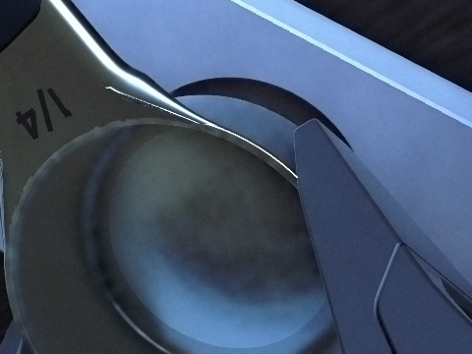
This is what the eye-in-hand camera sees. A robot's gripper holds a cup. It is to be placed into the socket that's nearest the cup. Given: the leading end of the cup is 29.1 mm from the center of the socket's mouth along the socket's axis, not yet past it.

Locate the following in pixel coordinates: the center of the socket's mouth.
(234, 207)

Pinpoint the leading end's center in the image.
(217, 236)

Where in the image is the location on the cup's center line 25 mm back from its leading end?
(170, 299)

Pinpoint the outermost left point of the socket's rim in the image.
(111, 193)

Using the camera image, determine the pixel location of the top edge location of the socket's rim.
(236, 77)

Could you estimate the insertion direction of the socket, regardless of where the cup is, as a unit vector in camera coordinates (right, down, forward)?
[0.34, -0.15, 0.93]

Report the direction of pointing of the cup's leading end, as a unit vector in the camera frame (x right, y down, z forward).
[0.39, -0.21, 0.90]

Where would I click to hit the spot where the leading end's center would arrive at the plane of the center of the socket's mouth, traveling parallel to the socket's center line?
(250, 191)

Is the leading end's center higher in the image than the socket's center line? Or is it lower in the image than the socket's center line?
higher

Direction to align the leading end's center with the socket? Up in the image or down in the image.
down

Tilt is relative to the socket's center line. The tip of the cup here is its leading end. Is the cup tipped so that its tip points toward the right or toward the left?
Its tip points toward the right.

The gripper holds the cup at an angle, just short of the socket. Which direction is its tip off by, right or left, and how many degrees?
Right, 3 degrees

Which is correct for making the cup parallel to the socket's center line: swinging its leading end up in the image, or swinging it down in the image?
down

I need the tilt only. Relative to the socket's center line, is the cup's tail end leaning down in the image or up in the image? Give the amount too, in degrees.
down, 3°
